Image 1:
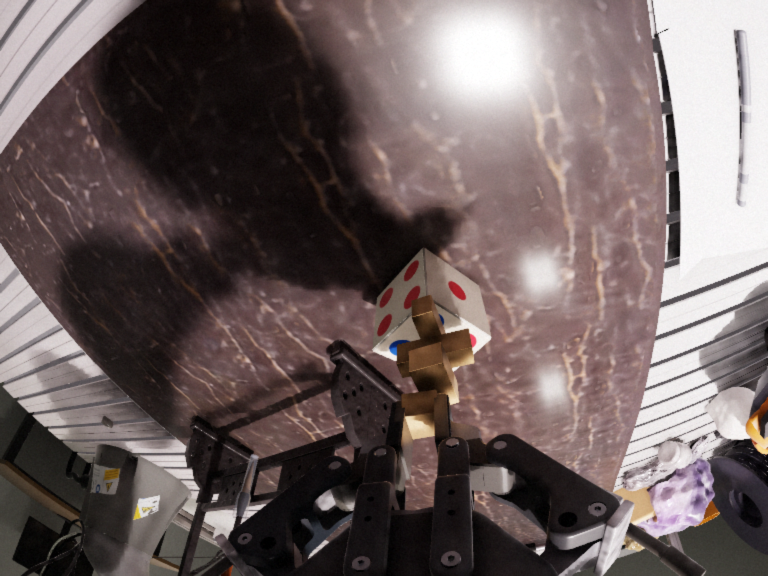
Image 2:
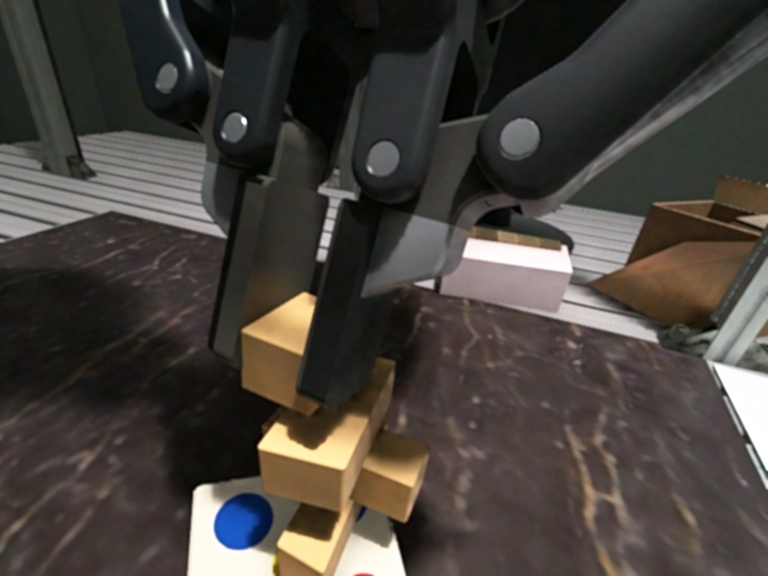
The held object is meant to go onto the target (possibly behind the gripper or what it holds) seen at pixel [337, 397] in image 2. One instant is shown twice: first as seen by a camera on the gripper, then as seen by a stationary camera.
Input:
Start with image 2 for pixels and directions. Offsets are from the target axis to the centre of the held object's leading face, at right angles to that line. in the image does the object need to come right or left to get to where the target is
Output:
right
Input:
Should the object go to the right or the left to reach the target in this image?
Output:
The right
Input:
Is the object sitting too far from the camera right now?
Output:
Yes
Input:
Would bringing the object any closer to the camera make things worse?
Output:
No
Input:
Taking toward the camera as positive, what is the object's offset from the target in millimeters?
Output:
-1.5 mm
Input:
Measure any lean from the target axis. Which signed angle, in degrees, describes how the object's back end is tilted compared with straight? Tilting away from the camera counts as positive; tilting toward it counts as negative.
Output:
+2°
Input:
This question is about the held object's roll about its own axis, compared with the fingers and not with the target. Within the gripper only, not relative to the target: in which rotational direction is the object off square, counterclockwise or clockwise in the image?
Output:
Counterclockwise
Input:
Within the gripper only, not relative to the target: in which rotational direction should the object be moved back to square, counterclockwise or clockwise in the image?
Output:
Clockwise
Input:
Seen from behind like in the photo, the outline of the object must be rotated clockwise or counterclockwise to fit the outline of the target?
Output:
counterclockwise
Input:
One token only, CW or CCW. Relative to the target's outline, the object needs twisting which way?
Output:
CCW
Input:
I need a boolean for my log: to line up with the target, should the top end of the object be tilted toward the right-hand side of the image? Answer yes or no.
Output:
no
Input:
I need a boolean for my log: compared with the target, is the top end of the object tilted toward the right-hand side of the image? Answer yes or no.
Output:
yes
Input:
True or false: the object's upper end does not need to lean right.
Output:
true
